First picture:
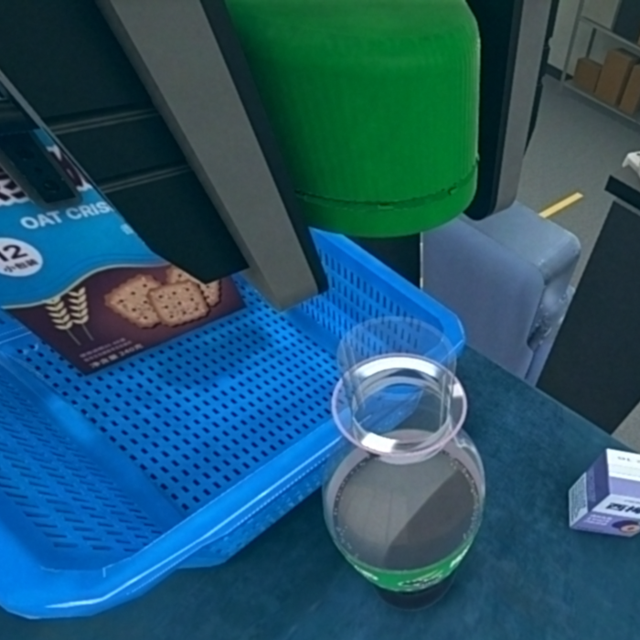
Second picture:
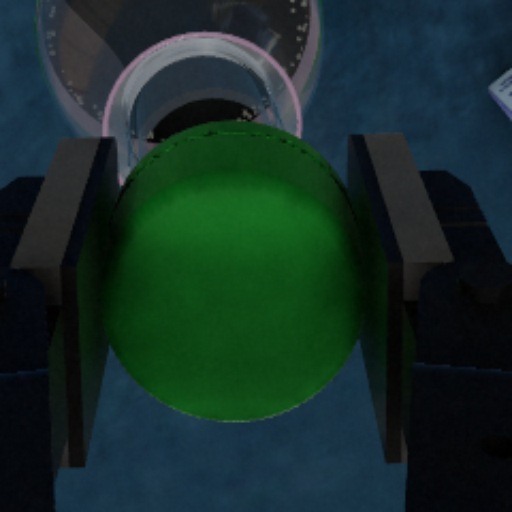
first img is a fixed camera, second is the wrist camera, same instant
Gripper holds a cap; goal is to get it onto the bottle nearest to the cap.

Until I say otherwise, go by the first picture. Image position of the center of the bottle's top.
(399, 355)
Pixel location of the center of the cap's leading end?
(368, 169)
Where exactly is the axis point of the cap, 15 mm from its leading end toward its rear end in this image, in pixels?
(337, 7)
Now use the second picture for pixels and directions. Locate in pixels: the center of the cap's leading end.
(233, 238)
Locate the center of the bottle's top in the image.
(211, 167)
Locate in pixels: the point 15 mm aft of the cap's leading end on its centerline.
(233, 297)
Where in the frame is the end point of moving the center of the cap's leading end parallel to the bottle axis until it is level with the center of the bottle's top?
(211, 141)
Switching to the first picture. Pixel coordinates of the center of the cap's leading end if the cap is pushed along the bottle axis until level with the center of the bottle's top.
(387, 344)
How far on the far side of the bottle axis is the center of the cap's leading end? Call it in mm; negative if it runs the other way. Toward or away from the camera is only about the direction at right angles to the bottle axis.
3.4
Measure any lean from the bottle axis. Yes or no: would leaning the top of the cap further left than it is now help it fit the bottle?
no
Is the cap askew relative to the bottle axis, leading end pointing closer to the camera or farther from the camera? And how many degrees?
Farther, 3 deg
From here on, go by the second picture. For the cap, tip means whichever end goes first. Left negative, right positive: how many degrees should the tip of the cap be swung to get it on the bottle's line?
-6°
